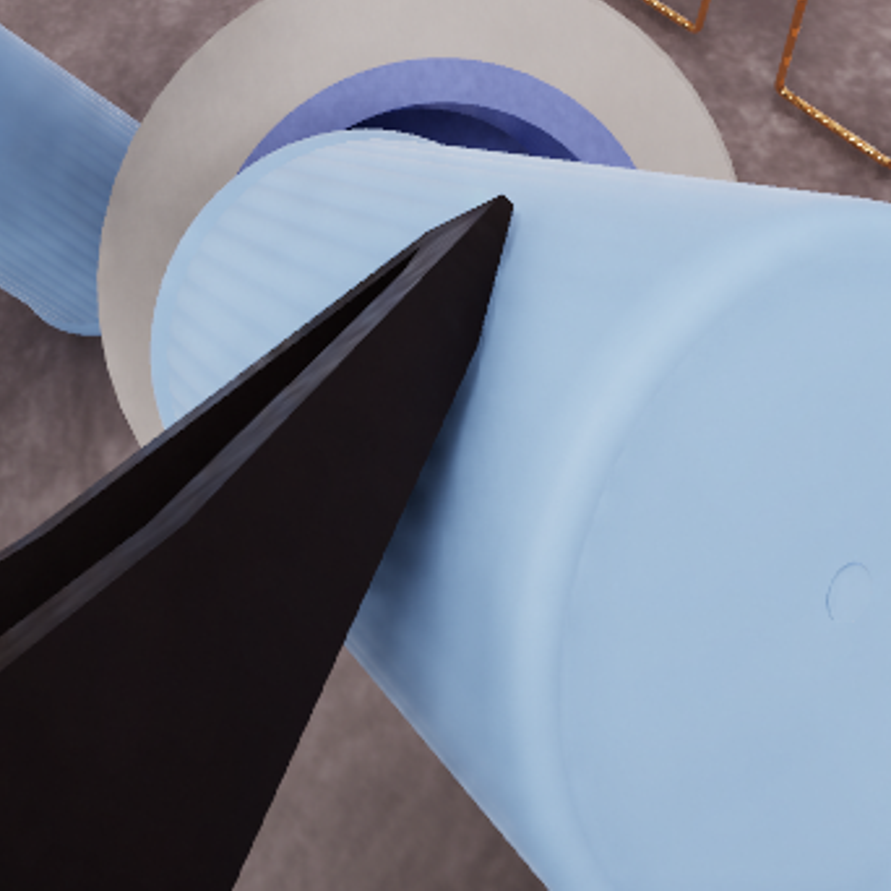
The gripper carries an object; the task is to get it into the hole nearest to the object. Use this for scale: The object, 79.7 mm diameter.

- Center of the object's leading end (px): (372, 340)
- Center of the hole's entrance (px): (445, 299)
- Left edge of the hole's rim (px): (247, 306)
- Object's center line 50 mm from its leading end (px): (493, 404)
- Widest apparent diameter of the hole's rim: 386 px
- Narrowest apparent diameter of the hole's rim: 371 px
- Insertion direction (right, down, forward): [-0.16, -0.17, 0.97]
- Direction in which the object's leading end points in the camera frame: [-0.41, -0.08, 0.91]
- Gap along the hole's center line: 14 mm
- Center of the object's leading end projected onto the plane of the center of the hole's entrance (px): (367, 322)

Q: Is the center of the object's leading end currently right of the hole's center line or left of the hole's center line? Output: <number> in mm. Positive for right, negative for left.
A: -17

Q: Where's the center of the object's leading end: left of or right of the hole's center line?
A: Left

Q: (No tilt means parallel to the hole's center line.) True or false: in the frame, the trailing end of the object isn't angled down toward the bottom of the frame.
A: True

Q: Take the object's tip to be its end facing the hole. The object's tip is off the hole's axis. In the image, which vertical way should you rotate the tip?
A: Up

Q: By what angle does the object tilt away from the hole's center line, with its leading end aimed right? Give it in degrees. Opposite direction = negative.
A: -15

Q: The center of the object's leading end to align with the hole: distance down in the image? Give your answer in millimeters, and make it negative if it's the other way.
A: -4
